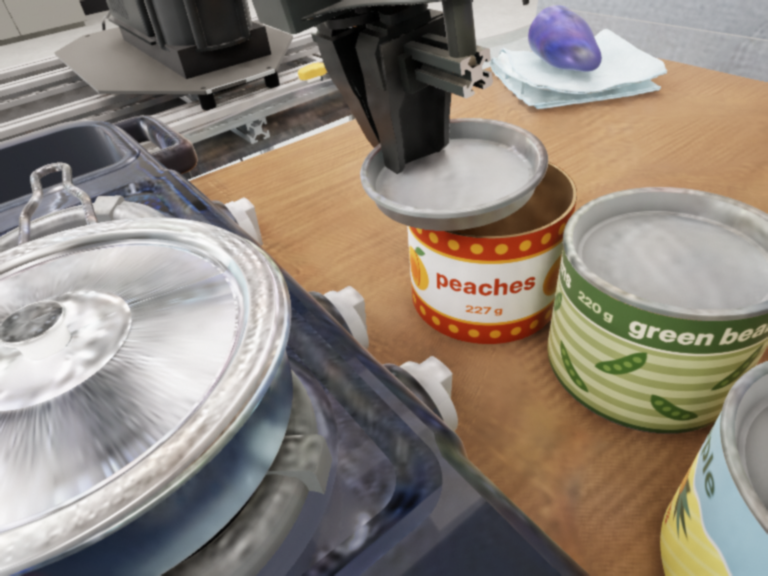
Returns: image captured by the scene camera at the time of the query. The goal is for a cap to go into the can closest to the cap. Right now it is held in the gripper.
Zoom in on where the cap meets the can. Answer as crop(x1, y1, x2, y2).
crop(300, 10, 670, 380)
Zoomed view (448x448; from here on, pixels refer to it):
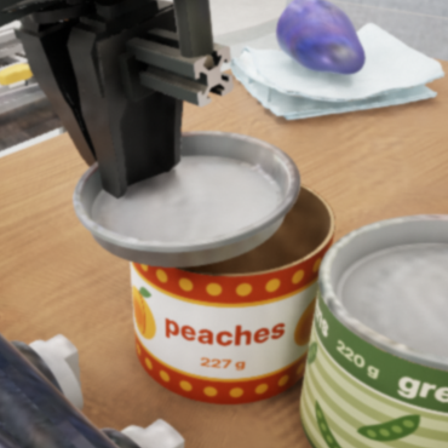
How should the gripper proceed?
Swing the cap's top 3° right, pivoting on its leading end. Shift the cap 13.7 mm right and 9.8 mm away from the camera. Then guide it straight in.
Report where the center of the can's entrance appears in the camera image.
(229, 217)
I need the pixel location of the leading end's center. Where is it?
(185, 208)
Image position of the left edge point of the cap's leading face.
(88, 214)
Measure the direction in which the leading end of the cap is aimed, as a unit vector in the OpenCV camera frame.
[0.15, 0.73, 0.66]
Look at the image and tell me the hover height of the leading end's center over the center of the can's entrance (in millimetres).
9.2
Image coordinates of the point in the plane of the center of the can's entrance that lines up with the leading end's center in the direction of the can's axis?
(185, 234)
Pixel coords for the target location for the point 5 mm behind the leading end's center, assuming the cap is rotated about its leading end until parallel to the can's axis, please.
(185, 193)
